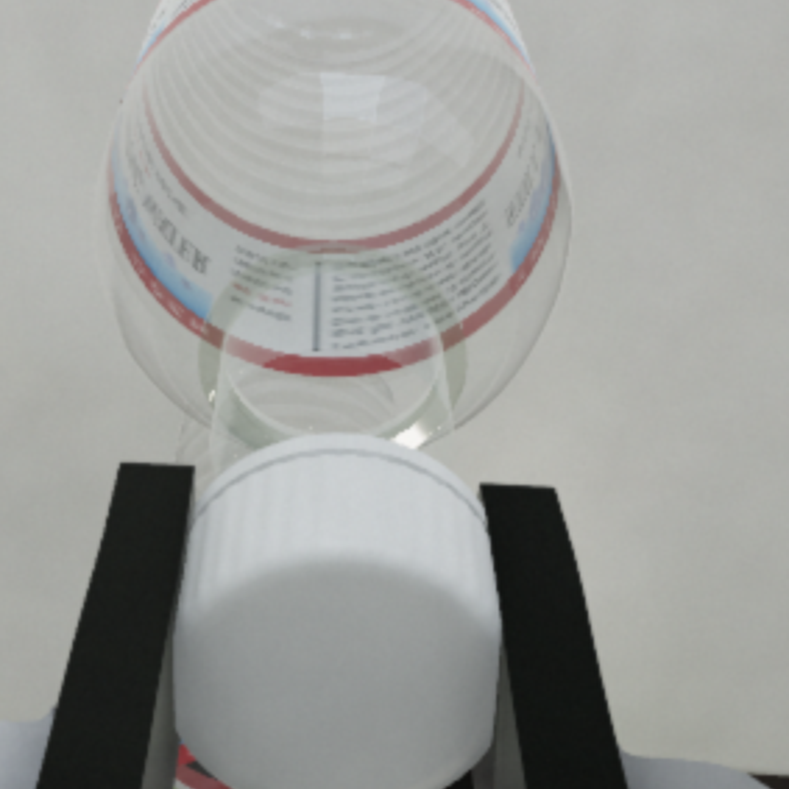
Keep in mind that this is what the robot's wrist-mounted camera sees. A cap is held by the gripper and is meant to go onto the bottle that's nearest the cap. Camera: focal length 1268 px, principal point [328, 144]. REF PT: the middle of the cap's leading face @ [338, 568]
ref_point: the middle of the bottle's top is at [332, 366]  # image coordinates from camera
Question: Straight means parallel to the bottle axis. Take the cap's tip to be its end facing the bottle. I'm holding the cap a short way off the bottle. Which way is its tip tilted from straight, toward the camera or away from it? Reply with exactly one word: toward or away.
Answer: away
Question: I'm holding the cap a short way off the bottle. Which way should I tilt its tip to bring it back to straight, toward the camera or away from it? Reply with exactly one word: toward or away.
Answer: toward
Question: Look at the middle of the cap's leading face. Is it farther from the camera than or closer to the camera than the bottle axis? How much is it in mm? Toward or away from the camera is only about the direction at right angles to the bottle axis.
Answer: 0 mm
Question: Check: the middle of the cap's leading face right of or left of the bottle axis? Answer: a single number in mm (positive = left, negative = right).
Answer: -1
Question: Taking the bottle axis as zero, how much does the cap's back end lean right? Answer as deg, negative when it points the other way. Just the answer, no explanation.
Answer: 0
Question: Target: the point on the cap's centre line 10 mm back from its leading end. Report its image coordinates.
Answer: [337, 649]
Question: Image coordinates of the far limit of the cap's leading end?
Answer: [337, 693]
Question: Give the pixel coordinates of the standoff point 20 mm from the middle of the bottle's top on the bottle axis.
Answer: [331, 491]
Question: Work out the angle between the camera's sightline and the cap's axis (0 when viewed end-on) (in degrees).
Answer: 39°
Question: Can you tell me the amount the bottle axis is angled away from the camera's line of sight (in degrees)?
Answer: 36°
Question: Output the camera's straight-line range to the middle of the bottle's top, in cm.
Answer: 14.1 cm
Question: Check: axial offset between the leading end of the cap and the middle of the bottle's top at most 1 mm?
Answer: No
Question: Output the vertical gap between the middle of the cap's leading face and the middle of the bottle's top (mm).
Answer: 30 mm
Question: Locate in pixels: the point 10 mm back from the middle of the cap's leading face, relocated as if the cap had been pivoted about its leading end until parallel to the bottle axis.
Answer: [338, 658]
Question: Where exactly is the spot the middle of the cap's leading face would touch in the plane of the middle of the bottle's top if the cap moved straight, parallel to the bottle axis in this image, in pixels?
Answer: [338, 367]
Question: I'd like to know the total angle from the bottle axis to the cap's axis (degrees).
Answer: 5°
